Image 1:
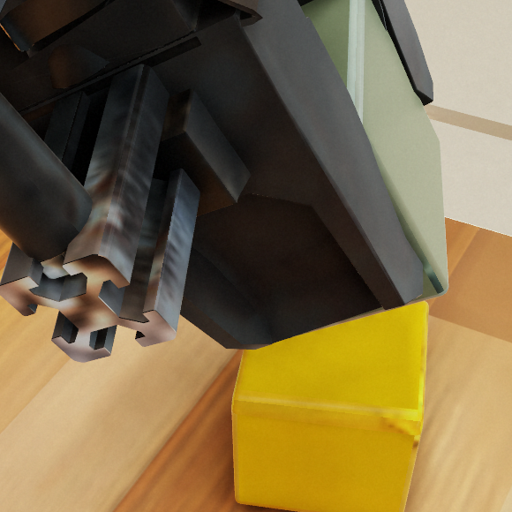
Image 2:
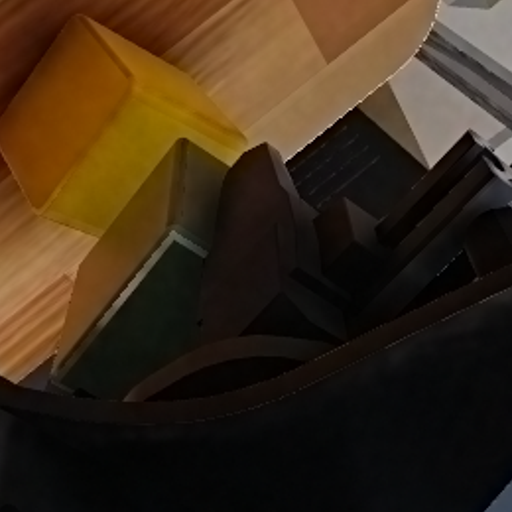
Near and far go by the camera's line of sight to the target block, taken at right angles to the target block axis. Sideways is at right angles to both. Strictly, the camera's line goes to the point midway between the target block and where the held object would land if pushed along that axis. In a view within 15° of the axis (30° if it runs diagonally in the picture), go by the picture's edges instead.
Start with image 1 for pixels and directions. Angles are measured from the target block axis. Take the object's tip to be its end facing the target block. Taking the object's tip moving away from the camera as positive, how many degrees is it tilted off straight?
8°
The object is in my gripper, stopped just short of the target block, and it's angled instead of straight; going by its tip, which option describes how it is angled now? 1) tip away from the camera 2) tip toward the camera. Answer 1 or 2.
1
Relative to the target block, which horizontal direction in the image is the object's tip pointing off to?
Right
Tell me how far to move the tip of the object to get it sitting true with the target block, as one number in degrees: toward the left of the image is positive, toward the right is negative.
28°
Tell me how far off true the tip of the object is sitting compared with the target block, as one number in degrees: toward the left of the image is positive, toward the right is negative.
-28°
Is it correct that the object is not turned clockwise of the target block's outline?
Yes
